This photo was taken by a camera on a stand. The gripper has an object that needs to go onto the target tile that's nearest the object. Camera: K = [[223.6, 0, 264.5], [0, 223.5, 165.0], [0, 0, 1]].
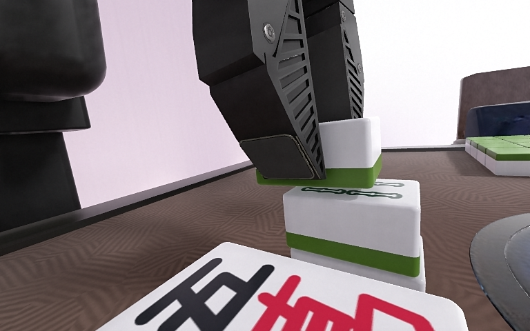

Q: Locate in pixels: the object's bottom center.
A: (319, 176)
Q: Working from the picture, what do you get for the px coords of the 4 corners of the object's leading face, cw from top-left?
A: (255, 185), (288, 169), (382, 168), (373, 190)
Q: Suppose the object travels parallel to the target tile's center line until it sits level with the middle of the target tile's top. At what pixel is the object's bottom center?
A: (320, 183)
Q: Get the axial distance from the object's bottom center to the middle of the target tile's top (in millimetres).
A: 3.4
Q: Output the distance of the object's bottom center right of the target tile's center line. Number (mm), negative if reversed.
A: -13.0
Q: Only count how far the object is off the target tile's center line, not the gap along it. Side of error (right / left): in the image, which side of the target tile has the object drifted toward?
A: Left
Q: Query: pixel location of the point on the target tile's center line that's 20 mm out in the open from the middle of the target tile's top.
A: (348, 140)
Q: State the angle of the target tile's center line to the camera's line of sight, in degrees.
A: 73.9
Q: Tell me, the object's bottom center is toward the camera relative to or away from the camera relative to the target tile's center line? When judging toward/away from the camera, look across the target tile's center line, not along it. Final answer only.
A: away
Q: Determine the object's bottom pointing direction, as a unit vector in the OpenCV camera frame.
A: [0.12, 0.98, 0.16]
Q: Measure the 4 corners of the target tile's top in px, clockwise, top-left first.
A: (280, 194), (311, 175), (419, 179), (421, 208)
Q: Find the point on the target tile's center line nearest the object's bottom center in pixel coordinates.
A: (350, 179)
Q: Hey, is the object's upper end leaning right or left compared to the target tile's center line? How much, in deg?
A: 1.4 degrees left
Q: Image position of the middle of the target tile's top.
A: (350, 186)
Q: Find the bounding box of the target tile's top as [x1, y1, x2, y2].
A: [280, 175, 421, 208]
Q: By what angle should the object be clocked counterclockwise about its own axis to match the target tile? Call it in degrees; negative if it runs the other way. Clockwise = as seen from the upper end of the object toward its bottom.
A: -1.8
